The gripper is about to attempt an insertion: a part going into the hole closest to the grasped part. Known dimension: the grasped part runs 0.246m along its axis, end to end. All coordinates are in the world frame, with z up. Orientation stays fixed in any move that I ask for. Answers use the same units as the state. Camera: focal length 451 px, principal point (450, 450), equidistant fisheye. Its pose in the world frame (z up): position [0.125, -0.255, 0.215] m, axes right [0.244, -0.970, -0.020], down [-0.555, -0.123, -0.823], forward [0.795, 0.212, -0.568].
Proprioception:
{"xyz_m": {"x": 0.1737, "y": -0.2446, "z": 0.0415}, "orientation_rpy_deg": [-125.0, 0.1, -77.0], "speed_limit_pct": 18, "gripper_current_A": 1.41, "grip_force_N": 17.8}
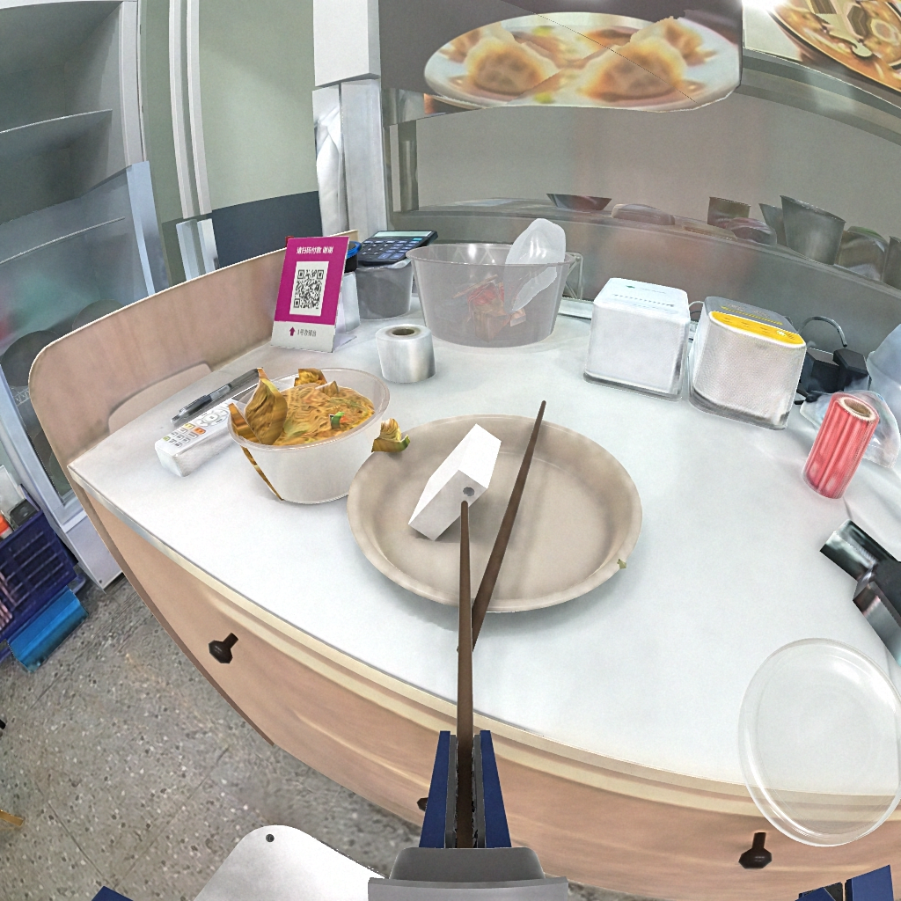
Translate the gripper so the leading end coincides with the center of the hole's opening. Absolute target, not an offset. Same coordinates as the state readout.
{"x": 0.1863, "y": -0.2443, "z": 0.0384}
